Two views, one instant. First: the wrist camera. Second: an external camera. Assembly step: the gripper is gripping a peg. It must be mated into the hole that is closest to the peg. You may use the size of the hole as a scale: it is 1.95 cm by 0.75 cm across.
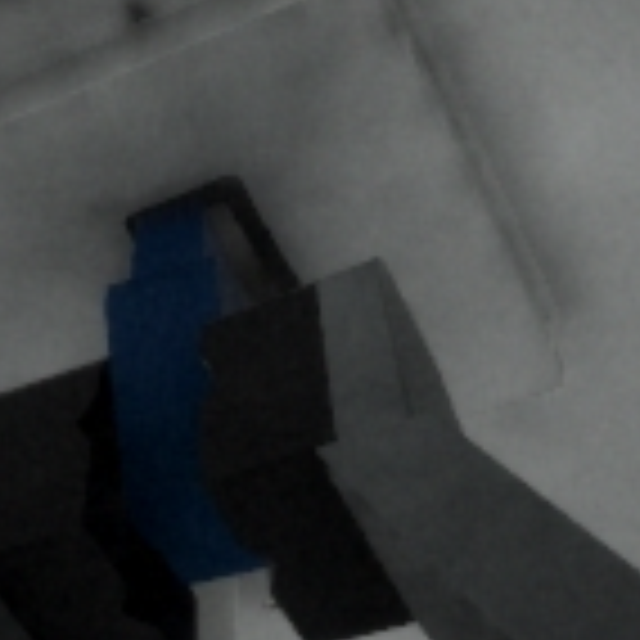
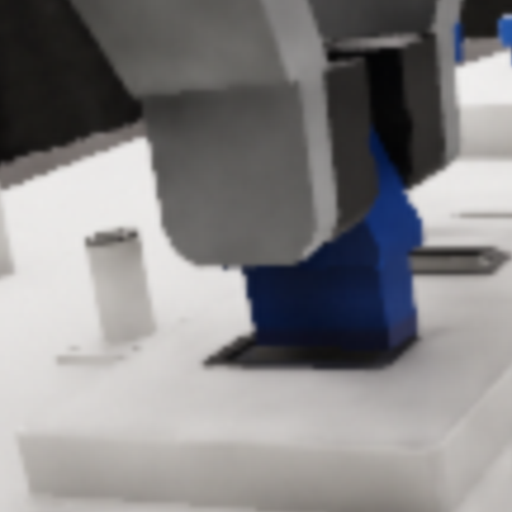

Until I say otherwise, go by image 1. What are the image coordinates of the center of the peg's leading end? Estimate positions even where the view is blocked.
(203, 281)
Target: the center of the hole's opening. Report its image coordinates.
(234, 289)
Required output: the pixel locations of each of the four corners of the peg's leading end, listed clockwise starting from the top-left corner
(135, 217), (203, 197), (267, 342), (203, 358)
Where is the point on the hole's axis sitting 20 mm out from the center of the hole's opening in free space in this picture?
(235, 465)
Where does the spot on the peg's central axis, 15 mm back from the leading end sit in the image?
(204, 410)
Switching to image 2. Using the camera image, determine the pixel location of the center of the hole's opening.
(308, 350)
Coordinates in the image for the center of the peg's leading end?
(336, 338)
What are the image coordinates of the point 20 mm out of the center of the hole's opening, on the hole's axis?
(285, 177)
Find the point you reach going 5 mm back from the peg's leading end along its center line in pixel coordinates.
(329, 296)
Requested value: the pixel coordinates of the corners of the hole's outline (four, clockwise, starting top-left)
(220, 360), (252, 338), (399, 340), (372, 362)
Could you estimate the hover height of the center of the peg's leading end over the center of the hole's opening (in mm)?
1
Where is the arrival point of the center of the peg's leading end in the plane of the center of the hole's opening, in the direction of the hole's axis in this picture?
(337, 344)
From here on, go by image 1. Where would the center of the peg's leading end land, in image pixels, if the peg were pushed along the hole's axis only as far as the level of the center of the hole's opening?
(203, 275)
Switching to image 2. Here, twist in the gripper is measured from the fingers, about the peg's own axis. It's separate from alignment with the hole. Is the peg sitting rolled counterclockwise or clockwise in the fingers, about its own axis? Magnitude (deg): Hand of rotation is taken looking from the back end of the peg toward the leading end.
5.4° clockwise
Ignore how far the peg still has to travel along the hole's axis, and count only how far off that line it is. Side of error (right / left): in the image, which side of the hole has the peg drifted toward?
Right
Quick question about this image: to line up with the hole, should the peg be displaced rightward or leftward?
It should be displaced leftward.
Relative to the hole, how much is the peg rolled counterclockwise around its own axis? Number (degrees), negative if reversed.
-6.3
